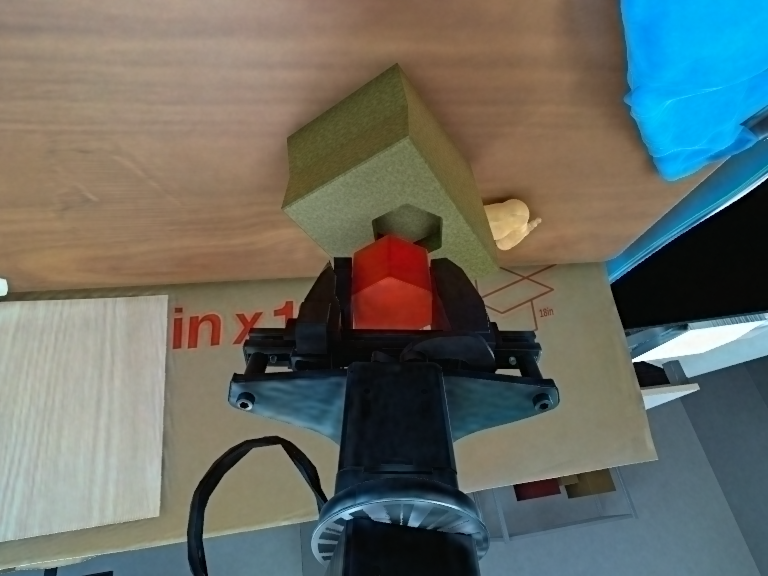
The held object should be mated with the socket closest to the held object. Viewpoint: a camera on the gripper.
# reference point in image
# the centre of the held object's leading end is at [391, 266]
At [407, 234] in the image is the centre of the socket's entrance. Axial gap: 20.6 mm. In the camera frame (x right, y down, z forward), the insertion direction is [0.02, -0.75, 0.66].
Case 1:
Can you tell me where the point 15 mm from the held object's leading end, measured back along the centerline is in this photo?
[391, 290]
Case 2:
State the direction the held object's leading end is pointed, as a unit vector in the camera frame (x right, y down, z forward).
[0.00, -0.68, 0.74]
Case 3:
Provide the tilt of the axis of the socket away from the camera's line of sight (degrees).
42
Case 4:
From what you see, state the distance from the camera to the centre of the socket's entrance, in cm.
21.0 cm
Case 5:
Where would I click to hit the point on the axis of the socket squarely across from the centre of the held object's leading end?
[408, 266]
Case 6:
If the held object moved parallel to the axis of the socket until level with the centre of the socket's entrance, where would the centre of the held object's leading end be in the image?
[391, 234]
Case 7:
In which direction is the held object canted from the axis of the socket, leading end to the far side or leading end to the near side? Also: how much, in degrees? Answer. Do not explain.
6° to the far side
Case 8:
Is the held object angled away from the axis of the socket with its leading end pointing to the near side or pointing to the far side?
far side
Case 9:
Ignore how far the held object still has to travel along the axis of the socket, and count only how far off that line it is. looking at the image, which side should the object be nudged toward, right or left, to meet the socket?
right
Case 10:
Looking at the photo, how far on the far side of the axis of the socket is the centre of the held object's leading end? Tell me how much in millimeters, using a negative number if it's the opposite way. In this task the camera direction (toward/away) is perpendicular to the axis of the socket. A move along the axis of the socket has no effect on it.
0.2
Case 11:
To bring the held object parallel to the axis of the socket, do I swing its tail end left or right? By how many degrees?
1° left
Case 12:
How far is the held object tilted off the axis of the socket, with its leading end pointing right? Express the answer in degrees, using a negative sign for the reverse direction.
-1
